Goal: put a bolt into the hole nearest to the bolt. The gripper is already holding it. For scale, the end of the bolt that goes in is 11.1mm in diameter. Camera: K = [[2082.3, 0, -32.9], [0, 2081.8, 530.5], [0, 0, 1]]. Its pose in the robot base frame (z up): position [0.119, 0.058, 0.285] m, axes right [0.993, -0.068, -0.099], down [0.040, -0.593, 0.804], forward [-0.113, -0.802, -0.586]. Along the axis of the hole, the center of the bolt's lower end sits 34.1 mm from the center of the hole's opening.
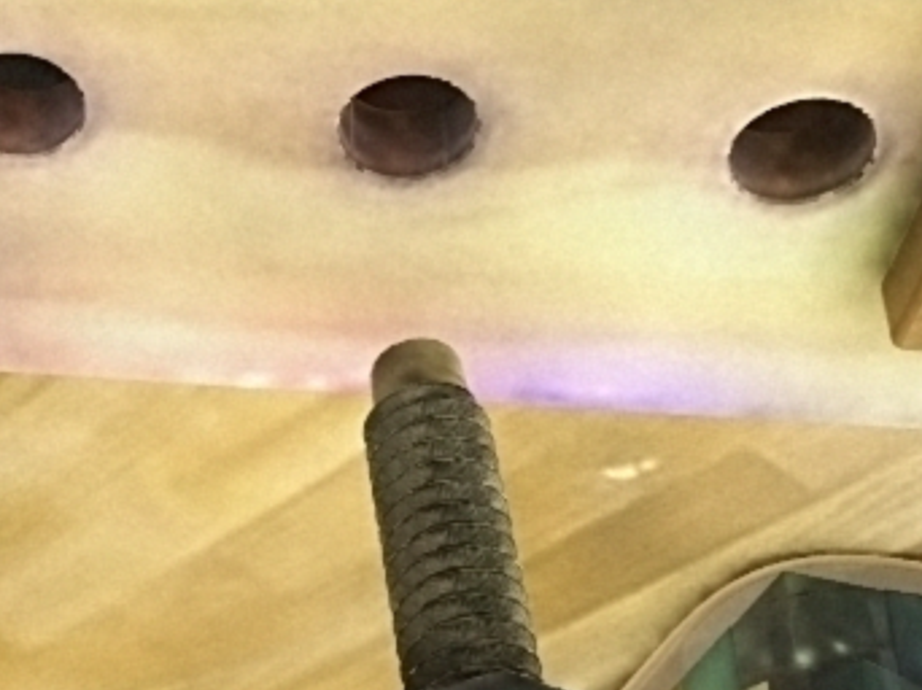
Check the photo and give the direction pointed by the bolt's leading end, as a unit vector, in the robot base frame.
[-0.10, -0.05, -0.99]
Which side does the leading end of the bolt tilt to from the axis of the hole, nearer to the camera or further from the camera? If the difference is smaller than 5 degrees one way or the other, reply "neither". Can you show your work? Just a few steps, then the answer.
If it were straight, the bolt would be seen about 49° from end-on
It's seen about 47° from end-on
Its rear end leans 49 - 47 = 2° nearer to the camera, so its leading end points further from the camera
Answer: neither
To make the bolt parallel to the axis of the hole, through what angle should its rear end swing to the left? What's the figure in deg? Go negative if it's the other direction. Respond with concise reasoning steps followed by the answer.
Leading end at (414, 365)
30 mm back along its center line: (460, 624)
If it were straight, that would be at (424, 633)
The difference has a component of 36.7 px to the right
At about 12.12 px/mm, that's 36.7 / 12.12 = 3.0 mm
Its rear end leans asin(3.0 / 30) = 6° that way, so its leading end points to the left
Answer: 6
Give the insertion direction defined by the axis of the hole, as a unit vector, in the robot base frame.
[0.00, 0.00, -1.00]
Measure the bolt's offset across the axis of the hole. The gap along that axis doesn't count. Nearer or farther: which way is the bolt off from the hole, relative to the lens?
Nearer
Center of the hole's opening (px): (407, 129)
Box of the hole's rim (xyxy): [338, 77, 478, 178]
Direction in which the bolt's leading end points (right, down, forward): [0.01, -0.78, 0.63]
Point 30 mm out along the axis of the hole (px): (415, 347)
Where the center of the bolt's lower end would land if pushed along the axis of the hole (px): (405, 114)
